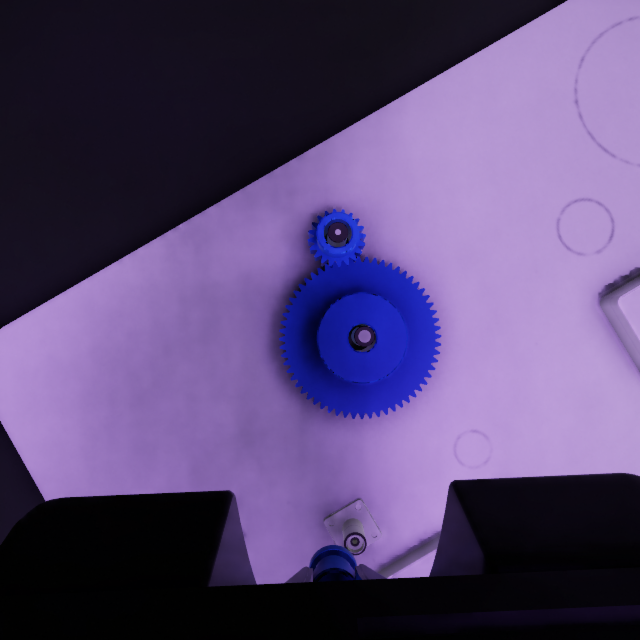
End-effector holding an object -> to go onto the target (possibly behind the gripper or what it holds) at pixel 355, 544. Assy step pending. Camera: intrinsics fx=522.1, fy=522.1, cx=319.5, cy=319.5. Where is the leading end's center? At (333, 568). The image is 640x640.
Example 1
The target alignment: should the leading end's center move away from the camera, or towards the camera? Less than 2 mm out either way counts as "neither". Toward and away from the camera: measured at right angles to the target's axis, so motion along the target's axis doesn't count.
away
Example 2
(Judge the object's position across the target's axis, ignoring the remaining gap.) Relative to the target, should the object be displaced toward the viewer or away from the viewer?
Away from the viewer
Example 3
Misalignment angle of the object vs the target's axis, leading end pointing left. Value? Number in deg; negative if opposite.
0.2
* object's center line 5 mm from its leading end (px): (333, 576)
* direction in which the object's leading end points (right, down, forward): [0.00, 0.03, 1.00]
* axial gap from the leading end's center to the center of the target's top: 33.4 mm
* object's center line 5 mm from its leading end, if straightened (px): (333, 576)
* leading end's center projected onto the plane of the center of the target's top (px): (330, 527)
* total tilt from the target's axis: 0.2°
